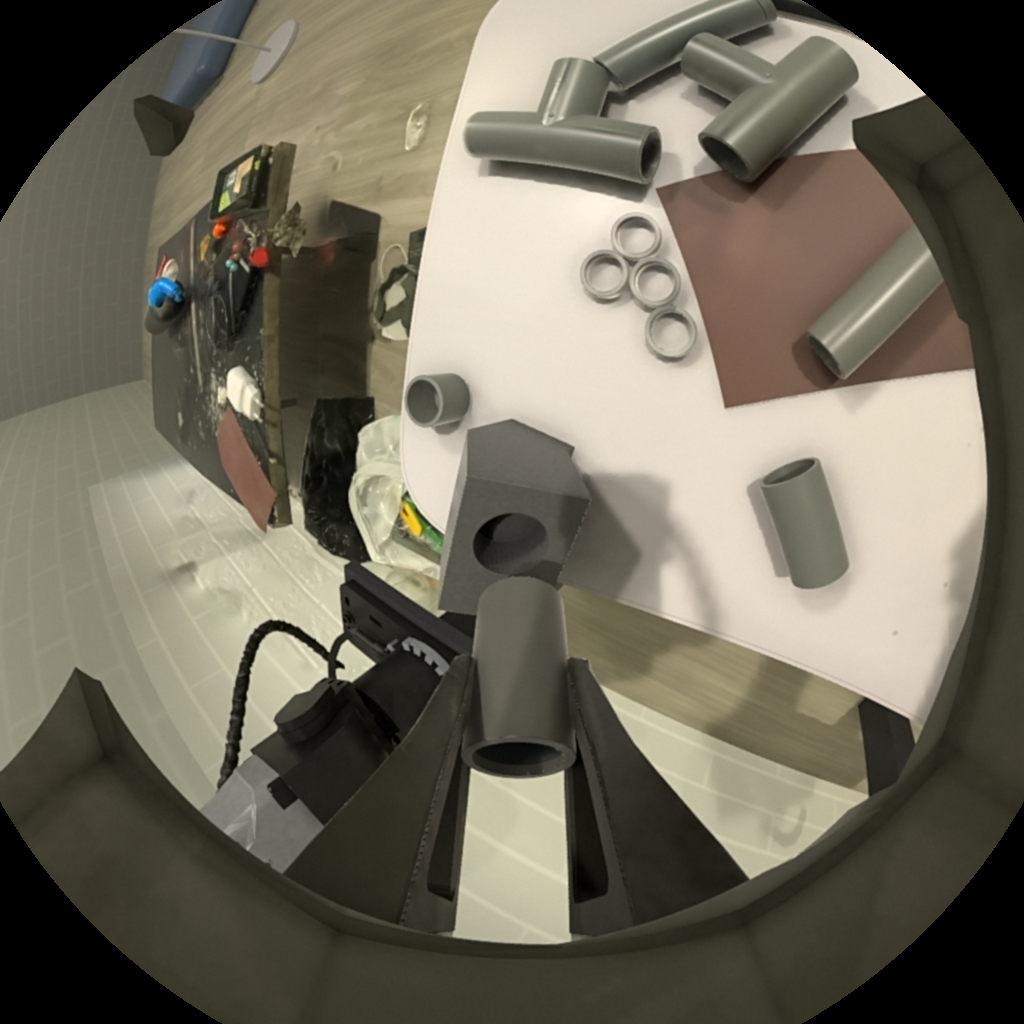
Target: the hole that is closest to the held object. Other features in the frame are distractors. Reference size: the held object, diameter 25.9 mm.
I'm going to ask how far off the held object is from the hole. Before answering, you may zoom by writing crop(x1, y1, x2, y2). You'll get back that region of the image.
crop(260, 430, 690, 860)
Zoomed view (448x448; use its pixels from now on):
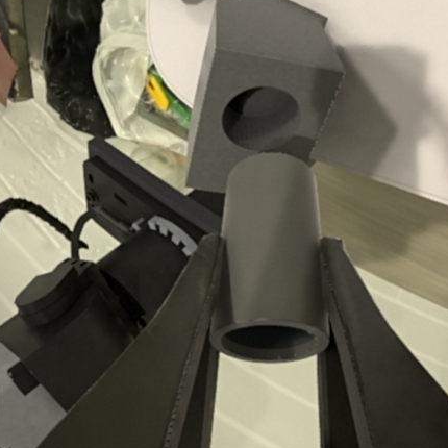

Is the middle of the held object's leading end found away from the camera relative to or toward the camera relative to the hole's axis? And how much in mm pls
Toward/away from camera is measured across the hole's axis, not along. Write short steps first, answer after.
Leading end at [271, 184], hole at [261, 120]
Gap along the axis ≈ 29.3 mm
Pushed straight in, it lands at [262, 124]
Its miss has a component of 4.1 px away from the camera
Scale that way ≈ 2.28 px/mm
Offset = 4.1 / 2.28 = 1.8 mm
=> Away, 1.8 mm

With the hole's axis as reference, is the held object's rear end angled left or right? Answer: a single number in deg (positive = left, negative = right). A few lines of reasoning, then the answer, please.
Leading end at [271, 184]
50 mm back along its center line: [269, 343]
If it were straight, that would be at [296, 342]
The difference has a component of 27.1 px left
At about 4.62 px/mm, that's 27.1 / 4.62 = 5.9 mm
Its rear end leans asin(5.9 / 50) = 7° that way, so its leading end points right
=> 7

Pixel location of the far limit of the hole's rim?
[266, 150]

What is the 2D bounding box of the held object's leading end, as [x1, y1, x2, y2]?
[227, 151, 315, 212]

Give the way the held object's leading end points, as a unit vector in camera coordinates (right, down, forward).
[0.02, -0.54, 0.84]

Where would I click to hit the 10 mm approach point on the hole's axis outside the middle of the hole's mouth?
[264, 138]
